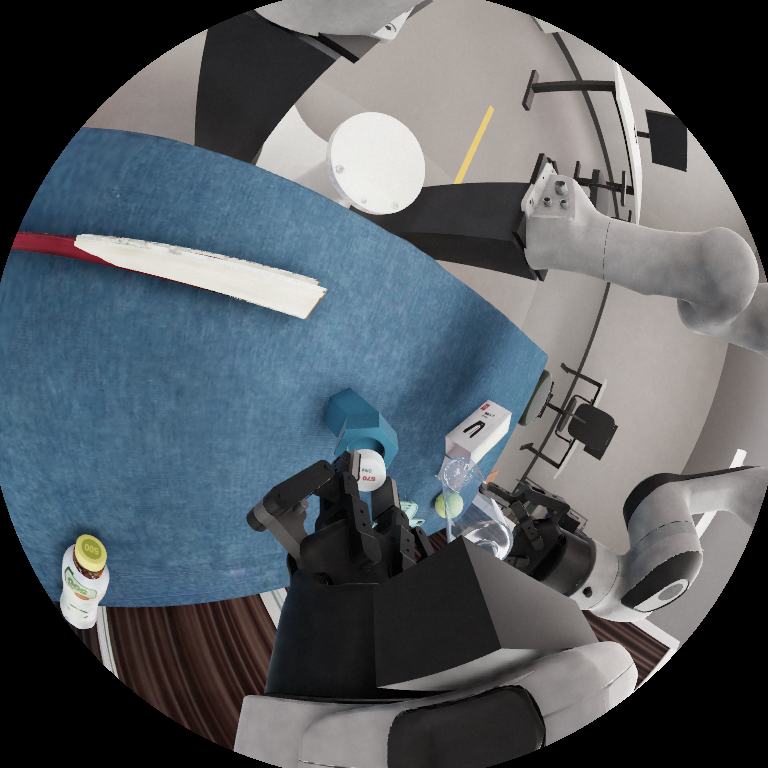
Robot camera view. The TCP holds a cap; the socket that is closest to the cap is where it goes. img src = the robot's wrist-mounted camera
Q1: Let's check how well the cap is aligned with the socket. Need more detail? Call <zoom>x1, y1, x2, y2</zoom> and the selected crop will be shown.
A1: <zoom>310, 420, 410, 520</zoom>
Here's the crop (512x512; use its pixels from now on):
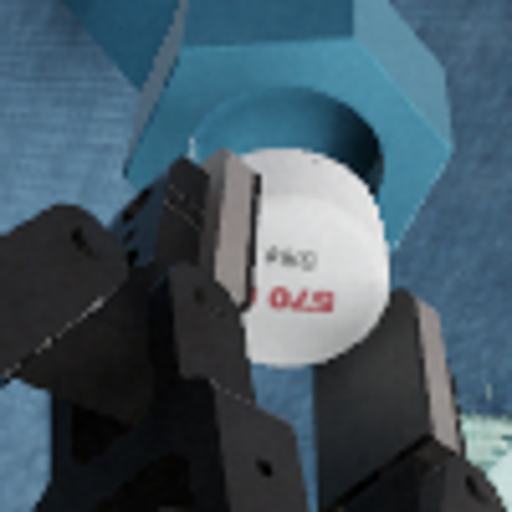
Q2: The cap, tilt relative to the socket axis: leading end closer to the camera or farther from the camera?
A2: Farther
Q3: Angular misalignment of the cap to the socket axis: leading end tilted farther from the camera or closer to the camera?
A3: Farther
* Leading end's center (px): (283, 232)
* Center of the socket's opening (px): (285, 167)
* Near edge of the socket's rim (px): (290, 85)
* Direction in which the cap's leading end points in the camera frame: [-0.06, -0.25, 0.97]
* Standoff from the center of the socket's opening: 20.9 mm
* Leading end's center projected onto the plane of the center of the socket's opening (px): (287, 158)
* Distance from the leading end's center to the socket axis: 1.9 mm
